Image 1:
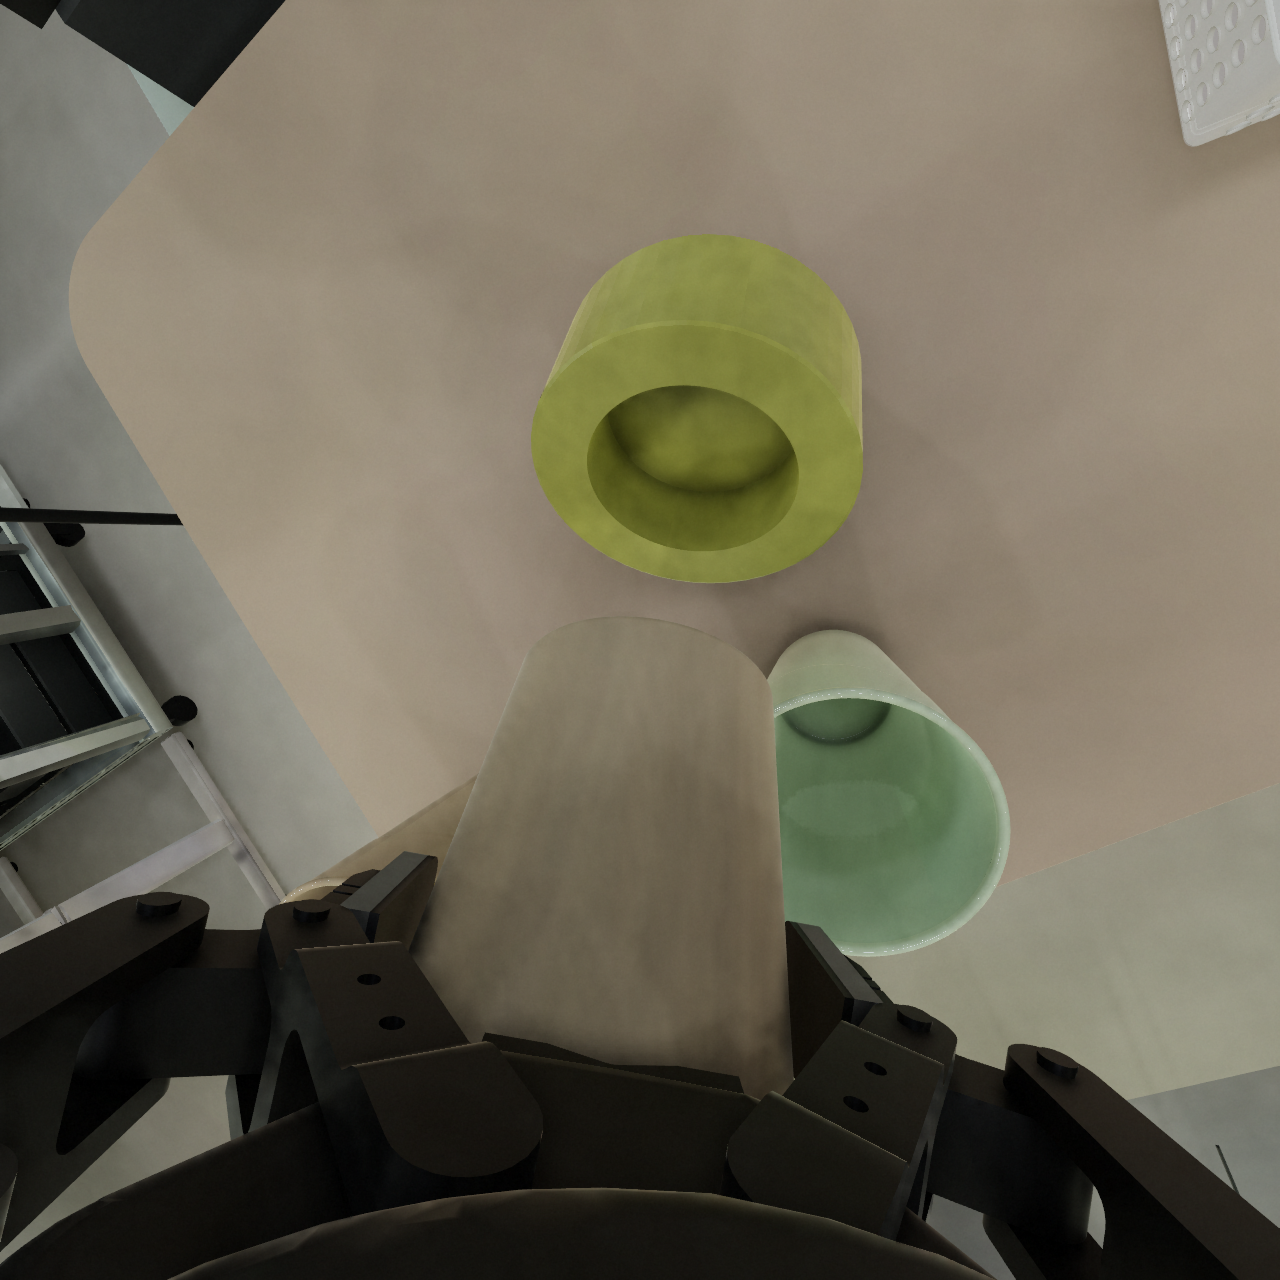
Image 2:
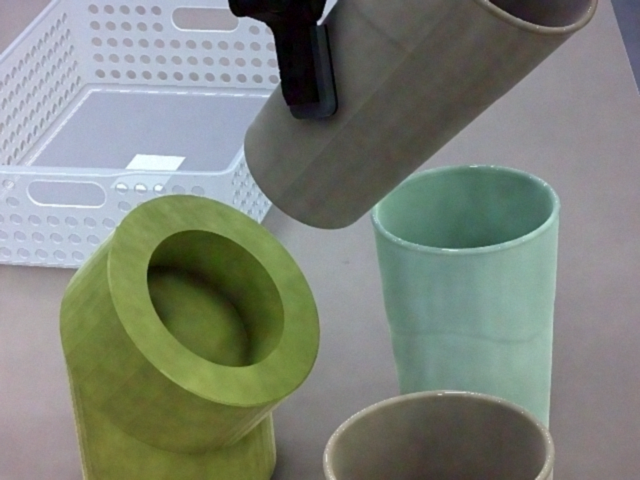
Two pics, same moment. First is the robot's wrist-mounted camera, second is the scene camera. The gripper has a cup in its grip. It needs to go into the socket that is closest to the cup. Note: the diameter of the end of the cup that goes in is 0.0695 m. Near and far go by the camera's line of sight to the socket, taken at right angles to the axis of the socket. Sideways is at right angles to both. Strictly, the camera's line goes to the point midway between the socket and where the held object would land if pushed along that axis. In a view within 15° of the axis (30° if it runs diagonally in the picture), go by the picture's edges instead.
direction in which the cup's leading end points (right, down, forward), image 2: [-0.52, 0.55, 0.66]
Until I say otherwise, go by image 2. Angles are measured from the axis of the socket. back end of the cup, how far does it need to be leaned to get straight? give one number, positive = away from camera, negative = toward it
-2°
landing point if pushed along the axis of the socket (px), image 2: (202, 275)
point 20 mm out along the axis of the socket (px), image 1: (682, 519)
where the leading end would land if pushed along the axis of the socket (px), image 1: (693, 451)
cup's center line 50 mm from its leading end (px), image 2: (364, 105)
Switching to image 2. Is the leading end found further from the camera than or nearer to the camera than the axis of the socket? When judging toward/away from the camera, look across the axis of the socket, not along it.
further
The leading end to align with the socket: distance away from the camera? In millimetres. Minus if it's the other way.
-4
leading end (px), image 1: (646, 690)
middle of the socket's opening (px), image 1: (690, 479)
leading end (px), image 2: (304, 171)
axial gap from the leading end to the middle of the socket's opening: 95 mm
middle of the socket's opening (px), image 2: (216, 297)
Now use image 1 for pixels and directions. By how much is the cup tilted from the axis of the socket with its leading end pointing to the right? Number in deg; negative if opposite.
-2
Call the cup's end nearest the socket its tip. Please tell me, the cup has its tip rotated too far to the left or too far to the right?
Too far to the left.
